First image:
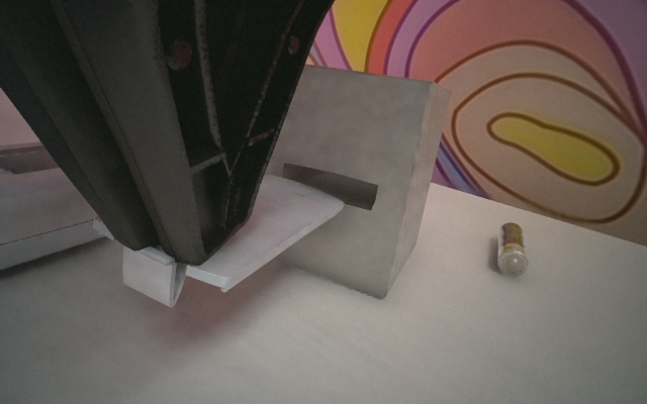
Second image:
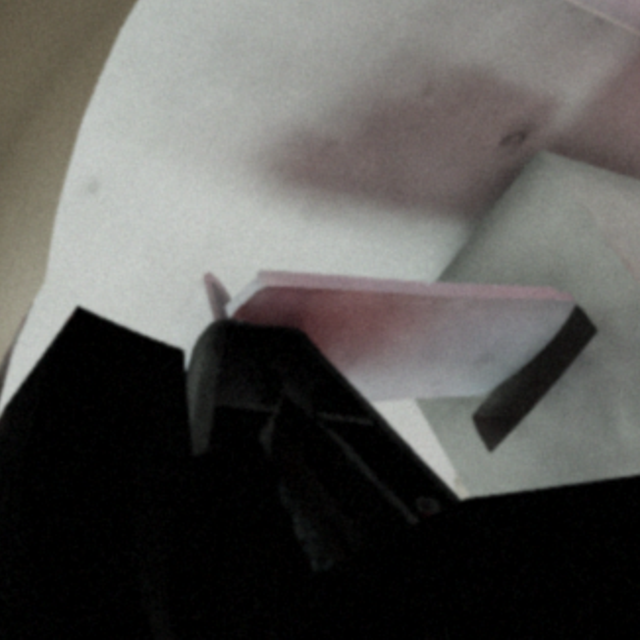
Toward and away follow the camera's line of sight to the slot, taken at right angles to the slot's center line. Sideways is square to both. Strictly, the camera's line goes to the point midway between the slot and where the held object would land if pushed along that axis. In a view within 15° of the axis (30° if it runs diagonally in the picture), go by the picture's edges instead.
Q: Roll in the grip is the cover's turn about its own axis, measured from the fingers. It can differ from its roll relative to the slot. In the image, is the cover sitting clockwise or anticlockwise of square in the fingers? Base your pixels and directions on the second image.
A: clockwise
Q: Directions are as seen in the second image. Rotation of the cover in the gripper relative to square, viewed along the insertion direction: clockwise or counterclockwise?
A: Clockwise
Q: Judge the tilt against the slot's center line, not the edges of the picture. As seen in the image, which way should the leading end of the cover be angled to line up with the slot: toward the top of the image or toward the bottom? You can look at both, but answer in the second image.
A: bottom
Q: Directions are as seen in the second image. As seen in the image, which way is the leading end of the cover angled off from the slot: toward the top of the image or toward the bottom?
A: top
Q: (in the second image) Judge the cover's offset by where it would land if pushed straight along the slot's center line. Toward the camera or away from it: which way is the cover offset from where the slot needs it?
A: Toward
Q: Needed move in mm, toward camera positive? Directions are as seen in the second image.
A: -2.0 mm
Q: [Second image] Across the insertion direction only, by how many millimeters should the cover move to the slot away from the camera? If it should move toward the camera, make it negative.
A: +2.0 mm
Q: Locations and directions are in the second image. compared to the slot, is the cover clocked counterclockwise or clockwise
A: clockwise
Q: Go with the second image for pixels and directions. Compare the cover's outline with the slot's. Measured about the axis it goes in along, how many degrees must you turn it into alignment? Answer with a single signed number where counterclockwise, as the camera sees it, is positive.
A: +6 degrees
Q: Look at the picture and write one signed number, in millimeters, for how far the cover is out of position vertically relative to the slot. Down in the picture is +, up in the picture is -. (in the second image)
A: -5.4 mm
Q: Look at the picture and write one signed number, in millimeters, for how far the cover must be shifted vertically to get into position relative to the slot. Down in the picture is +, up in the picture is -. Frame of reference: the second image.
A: +5.4 mm
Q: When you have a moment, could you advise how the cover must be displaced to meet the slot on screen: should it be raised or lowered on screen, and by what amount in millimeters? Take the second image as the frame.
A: Lowered, 5.4 mm
